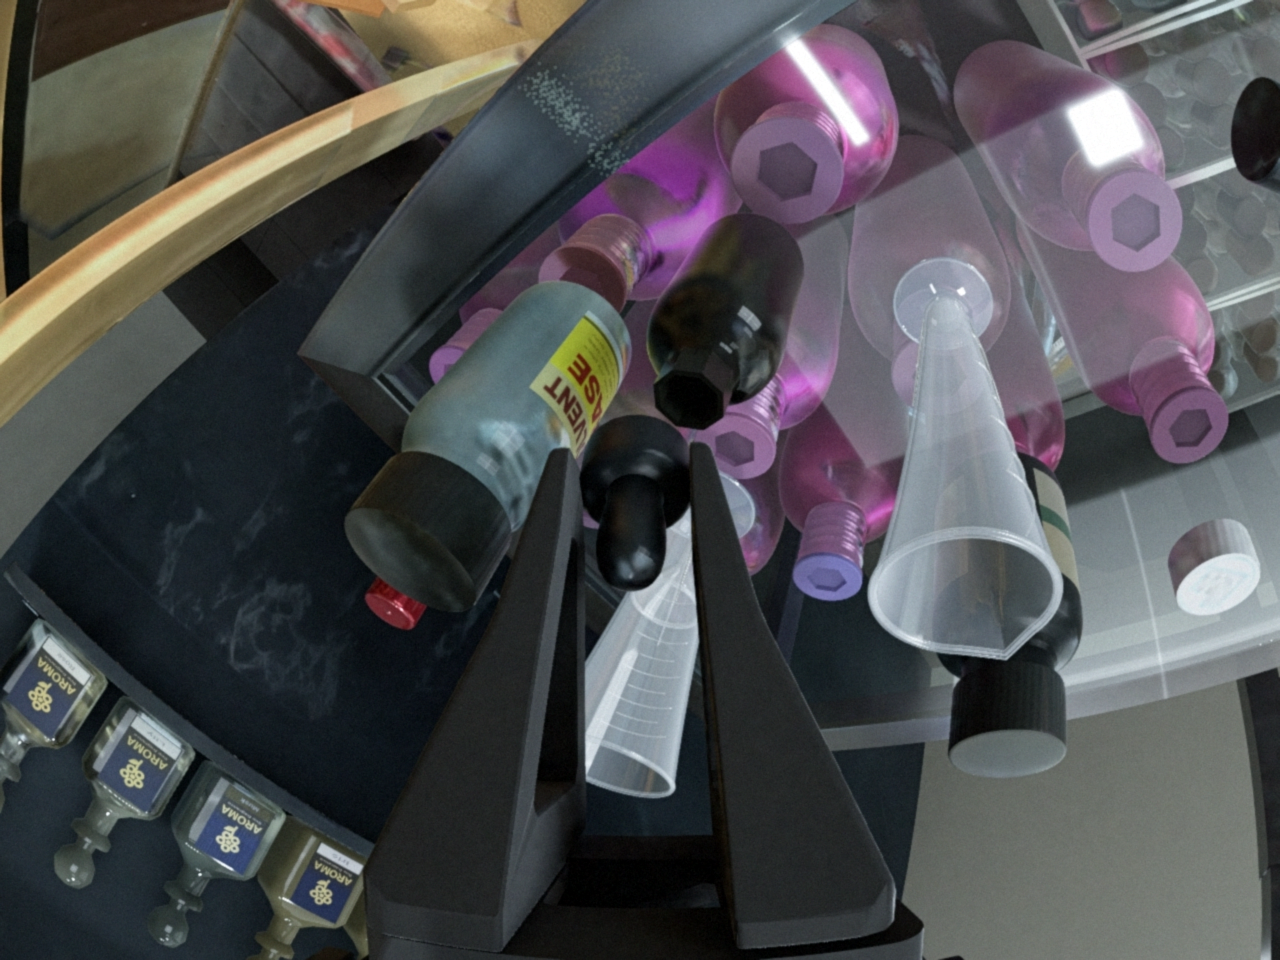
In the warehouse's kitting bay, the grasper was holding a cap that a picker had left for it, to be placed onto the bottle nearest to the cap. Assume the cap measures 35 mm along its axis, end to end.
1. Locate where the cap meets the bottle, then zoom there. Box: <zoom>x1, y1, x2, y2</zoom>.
<zoom>460, 300, 760, 600</zoom>
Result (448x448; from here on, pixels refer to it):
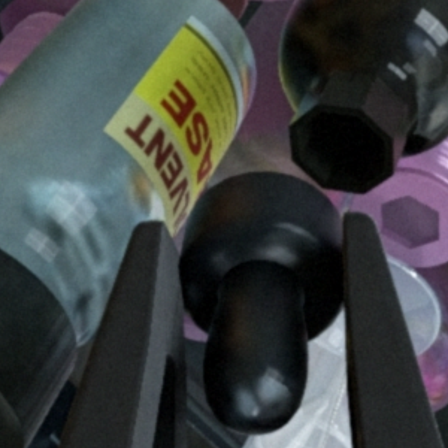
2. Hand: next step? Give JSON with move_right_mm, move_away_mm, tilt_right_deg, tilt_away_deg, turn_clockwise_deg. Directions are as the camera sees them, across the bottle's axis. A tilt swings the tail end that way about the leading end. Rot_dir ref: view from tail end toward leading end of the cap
{"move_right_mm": 4.5, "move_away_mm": -2.9, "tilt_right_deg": -12, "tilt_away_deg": 15, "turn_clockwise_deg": 0}
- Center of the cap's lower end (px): (265, 237)
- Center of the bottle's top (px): (340, 150)
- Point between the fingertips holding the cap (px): (256, 233)
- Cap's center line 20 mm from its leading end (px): (258, 329)
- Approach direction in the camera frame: [0.32, -0.68, 0.66]
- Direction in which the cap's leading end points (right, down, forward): [0.04, -0.58, 0.82]
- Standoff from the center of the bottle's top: 19.9 mm
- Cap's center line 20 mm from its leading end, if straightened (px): (213, 344)
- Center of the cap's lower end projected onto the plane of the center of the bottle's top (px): (307, 151)
